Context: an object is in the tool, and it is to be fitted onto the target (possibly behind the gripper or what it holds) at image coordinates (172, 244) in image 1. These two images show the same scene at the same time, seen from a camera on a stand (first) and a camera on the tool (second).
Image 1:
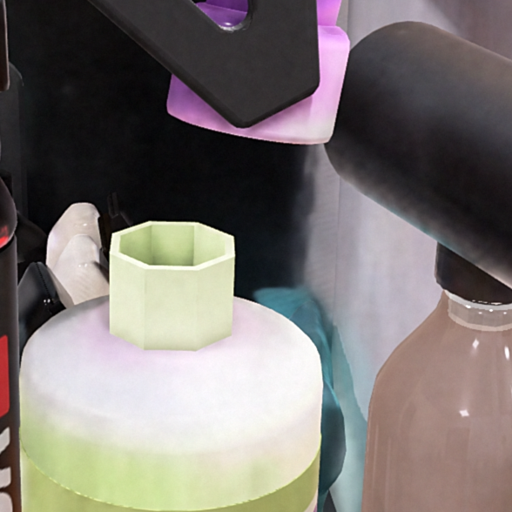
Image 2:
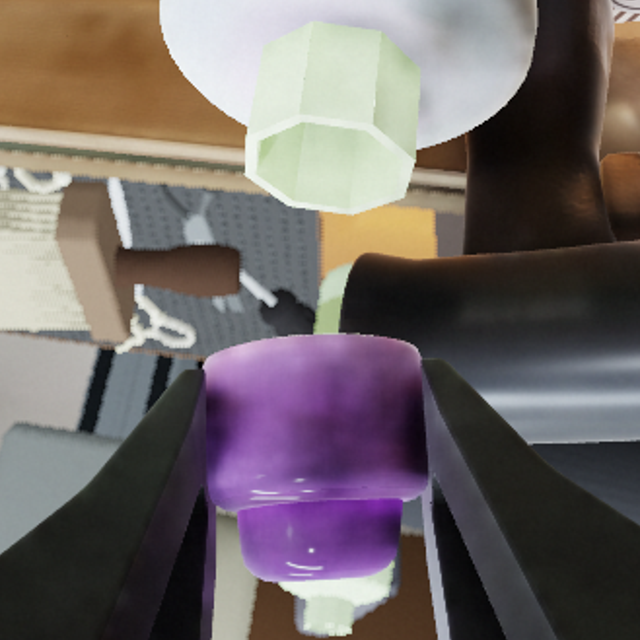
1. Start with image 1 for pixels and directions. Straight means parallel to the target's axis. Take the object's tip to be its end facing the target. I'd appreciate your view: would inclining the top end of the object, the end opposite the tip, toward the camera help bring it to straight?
Yes
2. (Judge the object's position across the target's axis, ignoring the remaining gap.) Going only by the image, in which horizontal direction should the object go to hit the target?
Leftward
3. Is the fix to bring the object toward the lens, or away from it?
Toward the lens, 2 mm.
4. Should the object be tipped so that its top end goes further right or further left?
left
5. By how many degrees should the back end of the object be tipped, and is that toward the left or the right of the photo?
9°, toward the left.
